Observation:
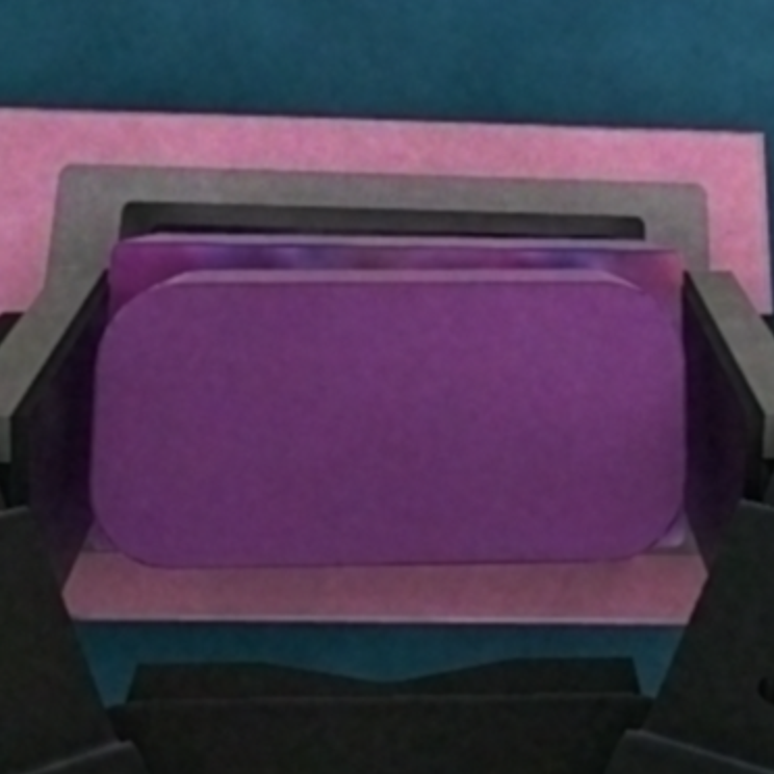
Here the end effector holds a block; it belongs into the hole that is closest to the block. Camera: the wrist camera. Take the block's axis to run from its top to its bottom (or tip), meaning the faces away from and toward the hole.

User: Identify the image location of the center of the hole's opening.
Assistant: [380, 355]

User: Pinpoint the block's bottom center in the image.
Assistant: [400, 367]

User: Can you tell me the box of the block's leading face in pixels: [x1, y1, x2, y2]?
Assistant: [133, 233, 652, 501]

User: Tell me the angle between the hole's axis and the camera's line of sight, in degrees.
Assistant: 2°

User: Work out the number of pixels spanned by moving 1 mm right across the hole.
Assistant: 8.0

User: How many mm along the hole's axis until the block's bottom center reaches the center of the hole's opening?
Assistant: Hard to tell from nearly end-on: about 0 to 9 mm. A look from the side would help.

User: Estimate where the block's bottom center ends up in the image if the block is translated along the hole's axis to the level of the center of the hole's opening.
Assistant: [400, 368]

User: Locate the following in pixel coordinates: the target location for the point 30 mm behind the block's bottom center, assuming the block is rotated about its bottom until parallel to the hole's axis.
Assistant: [402, 358]

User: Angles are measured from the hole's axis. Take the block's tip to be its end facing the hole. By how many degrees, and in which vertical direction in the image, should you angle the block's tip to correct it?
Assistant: 9° down

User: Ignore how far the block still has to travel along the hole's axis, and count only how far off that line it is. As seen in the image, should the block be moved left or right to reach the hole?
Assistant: Left

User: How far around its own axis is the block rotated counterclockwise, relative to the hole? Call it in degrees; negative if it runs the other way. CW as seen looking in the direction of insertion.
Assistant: 1

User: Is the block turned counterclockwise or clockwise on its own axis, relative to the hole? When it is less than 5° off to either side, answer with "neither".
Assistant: neither

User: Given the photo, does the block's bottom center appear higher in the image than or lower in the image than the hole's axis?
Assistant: Lower

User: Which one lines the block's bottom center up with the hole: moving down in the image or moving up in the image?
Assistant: Up
